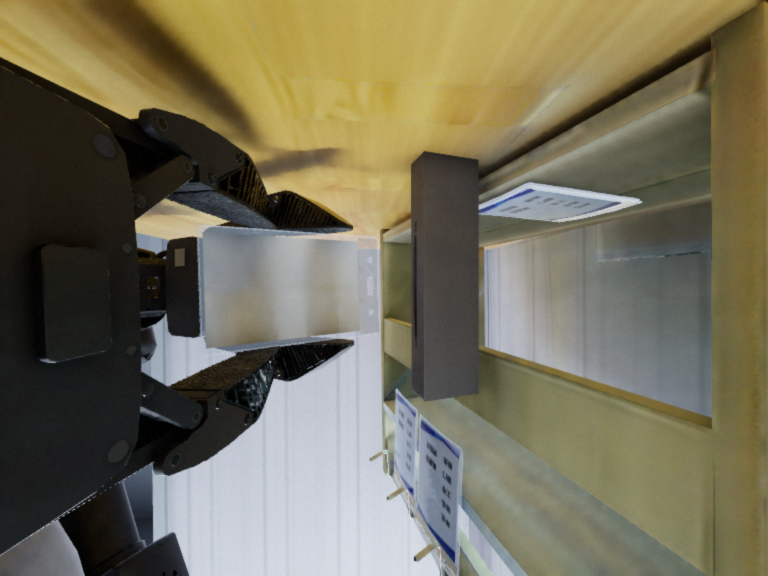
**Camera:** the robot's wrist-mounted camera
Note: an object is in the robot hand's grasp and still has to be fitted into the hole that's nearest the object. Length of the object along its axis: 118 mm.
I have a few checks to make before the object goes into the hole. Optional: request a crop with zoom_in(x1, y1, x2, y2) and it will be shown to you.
zoom_in(170, 110, 460, 400)
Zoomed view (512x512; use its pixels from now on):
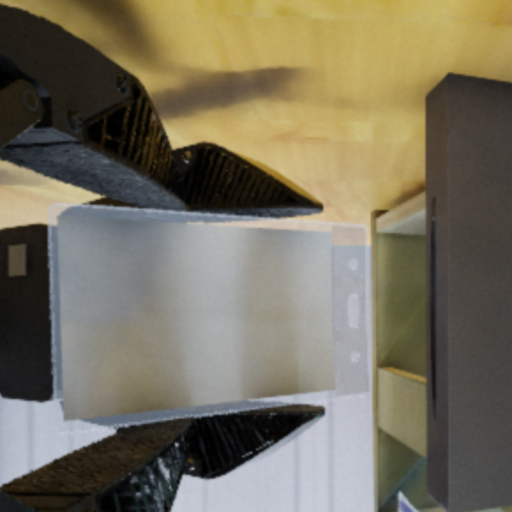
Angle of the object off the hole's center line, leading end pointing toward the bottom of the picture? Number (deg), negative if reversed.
-1
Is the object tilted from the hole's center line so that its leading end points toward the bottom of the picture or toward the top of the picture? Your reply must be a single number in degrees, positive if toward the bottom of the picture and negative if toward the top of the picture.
-1
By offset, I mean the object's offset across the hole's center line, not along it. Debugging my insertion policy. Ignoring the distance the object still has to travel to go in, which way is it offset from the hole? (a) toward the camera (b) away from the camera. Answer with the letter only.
b
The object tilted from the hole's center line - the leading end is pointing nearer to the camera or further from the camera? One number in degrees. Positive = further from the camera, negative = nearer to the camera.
12
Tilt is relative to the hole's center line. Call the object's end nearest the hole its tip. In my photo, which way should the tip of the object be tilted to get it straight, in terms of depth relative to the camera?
Toward the camera
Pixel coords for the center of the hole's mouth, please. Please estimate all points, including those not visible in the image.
[432, 308]
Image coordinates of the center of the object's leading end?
[368, 310]
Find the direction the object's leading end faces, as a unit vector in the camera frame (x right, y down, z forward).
[0.86, -0.03, 0.51]
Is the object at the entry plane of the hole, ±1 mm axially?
No
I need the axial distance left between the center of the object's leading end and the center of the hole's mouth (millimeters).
21
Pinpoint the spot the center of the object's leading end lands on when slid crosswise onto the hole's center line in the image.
[384, 308]
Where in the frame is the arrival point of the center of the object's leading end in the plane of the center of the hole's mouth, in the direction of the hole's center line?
[412, 310]
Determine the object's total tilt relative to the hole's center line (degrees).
12
